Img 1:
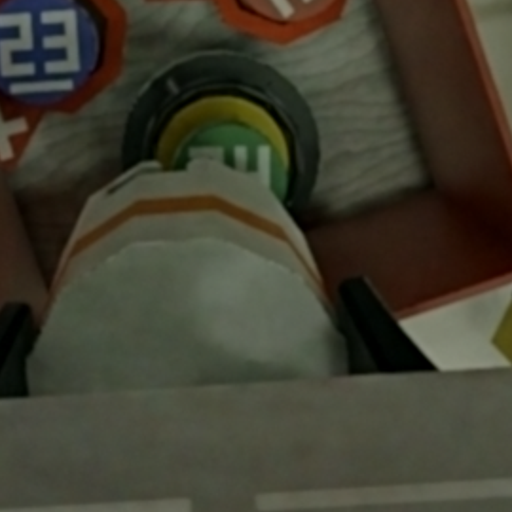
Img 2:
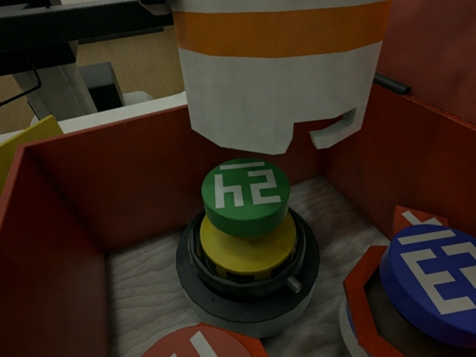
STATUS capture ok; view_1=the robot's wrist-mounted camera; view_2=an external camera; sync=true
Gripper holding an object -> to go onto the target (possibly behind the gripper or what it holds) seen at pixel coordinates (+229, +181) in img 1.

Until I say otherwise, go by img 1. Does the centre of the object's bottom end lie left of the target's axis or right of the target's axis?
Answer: Left
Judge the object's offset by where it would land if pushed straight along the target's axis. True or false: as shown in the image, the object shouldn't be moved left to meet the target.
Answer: True
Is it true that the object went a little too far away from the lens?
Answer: Yes
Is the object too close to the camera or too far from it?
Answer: Too far
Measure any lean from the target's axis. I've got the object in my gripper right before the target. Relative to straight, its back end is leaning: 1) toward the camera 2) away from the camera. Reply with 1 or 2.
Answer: 2
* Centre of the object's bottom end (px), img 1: (184, 274)
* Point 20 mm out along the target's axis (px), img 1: (236, 201)
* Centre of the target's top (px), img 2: (245, 184)
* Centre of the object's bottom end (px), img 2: (273, 110)
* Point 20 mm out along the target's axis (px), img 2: (243, 140)
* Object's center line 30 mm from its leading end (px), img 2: (276, 19)
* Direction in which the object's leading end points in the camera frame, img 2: [0.05, 0.80, 0.60]
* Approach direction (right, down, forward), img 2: [0.05, 0.74, 0.67]
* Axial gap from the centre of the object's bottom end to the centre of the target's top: 19 mm
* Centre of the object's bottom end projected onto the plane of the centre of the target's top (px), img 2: (271, 150)
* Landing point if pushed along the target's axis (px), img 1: (183, 249)
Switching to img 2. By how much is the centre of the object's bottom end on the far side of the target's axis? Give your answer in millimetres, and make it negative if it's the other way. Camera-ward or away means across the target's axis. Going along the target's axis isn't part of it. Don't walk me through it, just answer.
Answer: 21
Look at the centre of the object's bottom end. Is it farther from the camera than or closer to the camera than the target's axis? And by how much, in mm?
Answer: Farther, 21 mm
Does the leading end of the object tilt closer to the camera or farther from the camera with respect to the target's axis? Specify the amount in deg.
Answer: Closer, 5.7°
